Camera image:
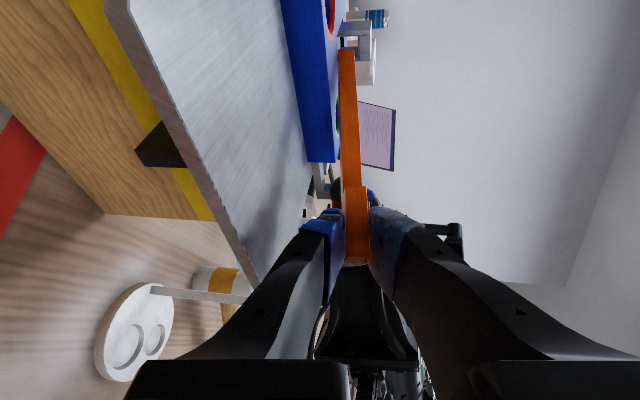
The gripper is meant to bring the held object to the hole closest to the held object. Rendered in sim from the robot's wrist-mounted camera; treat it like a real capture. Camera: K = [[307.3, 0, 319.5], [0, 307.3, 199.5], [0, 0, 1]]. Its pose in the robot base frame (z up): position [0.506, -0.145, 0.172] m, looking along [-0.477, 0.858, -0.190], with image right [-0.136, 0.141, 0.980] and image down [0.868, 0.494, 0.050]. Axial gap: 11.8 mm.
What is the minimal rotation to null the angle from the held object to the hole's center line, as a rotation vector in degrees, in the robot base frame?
[2, 6, -27]

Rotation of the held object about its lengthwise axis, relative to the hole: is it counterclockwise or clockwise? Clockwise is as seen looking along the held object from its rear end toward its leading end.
Clockwise

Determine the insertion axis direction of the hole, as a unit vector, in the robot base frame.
[-0.97, 0.24, 0.00]

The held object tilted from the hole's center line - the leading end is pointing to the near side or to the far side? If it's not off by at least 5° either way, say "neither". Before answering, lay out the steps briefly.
Leading end at [345, 52]
50 mm back along its center line: [348, 142]
If it were straight, that would be at [331, 103]
The difference has a component of 39.4 px to the far side
At about 2.03 px/mm, that's 39.4 / 2.03 = 19.4 mm
Its rear end leans asin(19.4 / 50) = 23° that way, so its leading end points to the near side
Final answer: Near side

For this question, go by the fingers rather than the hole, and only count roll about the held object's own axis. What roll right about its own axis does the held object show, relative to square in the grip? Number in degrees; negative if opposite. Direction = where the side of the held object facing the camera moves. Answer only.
1

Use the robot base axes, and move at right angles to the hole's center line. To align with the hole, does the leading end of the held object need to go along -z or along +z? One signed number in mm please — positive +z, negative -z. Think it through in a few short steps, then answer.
Move right ≈ 0.1 mm, along [0.08, 0.31, 0.95]
Move to the far side ≈ 1.7 mm, along [0.23, 0.92, -0.32]
z: 0.1 × 0.95 + 1.7 × -0.32 = -0.4 mm
Final answer: -0.4

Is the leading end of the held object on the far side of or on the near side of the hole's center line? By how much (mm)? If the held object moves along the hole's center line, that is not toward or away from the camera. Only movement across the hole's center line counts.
Near side, 1.7 mm

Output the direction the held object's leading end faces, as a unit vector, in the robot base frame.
[-0.97, -0.22, -0.11]
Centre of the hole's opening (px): [347, 46]
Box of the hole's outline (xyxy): [336, 36, 358, 56]
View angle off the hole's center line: 21°
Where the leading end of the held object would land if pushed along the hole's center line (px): [348, 43]
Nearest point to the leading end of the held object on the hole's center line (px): [344, 55]
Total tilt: 27°
